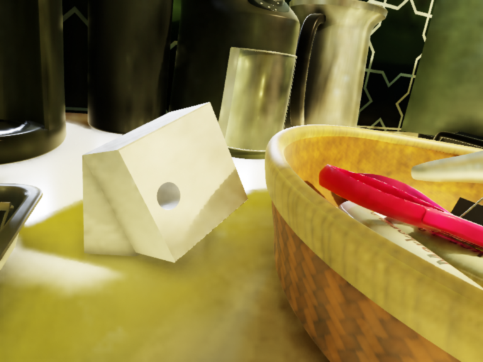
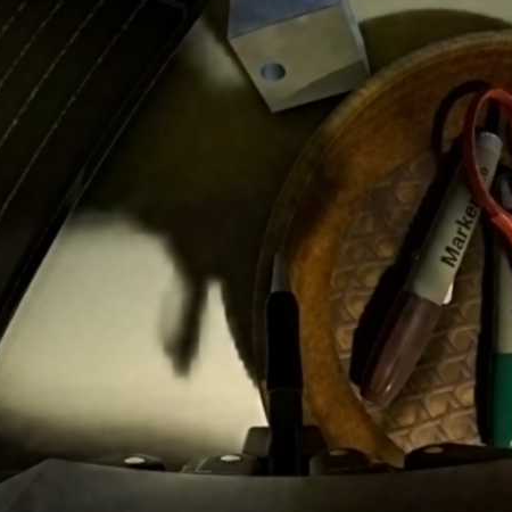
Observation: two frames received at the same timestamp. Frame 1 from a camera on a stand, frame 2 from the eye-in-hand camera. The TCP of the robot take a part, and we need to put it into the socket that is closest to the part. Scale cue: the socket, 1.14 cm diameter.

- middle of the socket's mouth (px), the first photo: x=168, y=196
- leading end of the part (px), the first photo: x=413, y=172
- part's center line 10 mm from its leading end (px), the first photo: x=465, y=168
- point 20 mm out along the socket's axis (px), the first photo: x=199, y=197
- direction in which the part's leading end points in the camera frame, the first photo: [-0.69, 0.07, 0.72]
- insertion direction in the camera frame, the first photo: [-0.71, 0.01, 0.70]
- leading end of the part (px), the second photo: x=280, y=253
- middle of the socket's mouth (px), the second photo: x=273, y=72
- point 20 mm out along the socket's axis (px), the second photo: x=273, y=104
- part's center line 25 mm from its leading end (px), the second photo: x=282, y=322
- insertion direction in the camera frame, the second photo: [-0.08, -0.80, 0.59]
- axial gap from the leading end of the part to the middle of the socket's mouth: 95 mm
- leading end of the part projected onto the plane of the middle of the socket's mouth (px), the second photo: x=273, y=60
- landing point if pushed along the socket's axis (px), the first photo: x=167, y=178
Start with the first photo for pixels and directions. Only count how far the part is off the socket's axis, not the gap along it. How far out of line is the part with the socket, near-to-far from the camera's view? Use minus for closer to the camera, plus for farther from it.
-1 mm
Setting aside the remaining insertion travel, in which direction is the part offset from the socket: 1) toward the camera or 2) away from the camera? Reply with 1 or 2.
1
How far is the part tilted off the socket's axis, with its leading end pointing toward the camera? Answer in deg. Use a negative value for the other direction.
-1
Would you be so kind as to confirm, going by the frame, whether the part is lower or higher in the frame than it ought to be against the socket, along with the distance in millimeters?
Higher, 7 mm
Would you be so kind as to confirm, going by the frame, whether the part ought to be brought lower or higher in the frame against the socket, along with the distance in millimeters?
Lower, 7 mm
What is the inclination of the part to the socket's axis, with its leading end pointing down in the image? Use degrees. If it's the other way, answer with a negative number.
3
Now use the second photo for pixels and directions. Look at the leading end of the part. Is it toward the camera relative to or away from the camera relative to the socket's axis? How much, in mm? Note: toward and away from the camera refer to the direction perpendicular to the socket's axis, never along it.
7 mm toward
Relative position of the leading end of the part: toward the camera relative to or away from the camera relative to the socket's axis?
toward
